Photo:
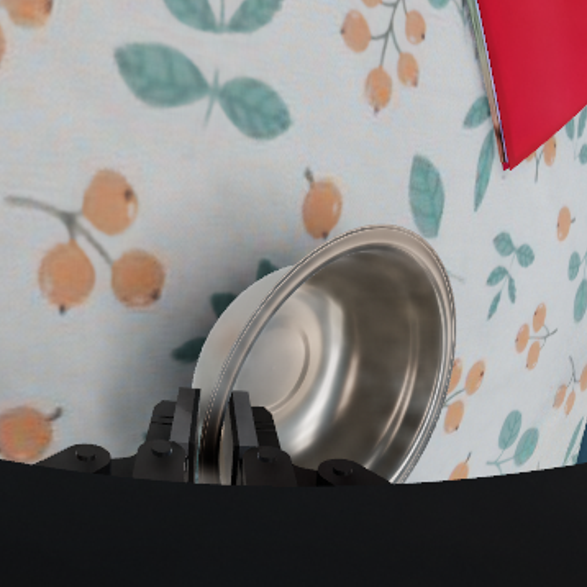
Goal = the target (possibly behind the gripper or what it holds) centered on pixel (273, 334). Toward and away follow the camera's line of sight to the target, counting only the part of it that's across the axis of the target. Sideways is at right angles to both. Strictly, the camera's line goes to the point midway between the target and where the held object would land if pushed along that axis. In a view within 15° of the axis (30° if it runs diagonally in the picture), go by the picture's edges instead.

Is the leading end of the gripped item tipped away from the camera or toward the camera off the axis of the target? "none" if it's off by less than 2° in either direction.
Toward

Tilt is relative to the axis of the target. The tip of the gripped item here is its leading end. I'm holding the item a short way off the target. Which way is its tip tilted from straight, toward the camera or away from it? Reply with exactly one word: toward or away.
toward
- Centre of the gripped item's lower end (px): [269, 367]
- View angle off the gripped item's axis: 48°
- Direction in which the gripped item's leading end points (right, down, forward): [-0.71, -0.08, 0.70]
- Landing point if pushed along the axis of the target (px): [260, 362]
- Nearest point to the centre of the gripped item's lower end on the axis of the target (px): [283, 339]
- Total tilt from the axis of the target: 6°
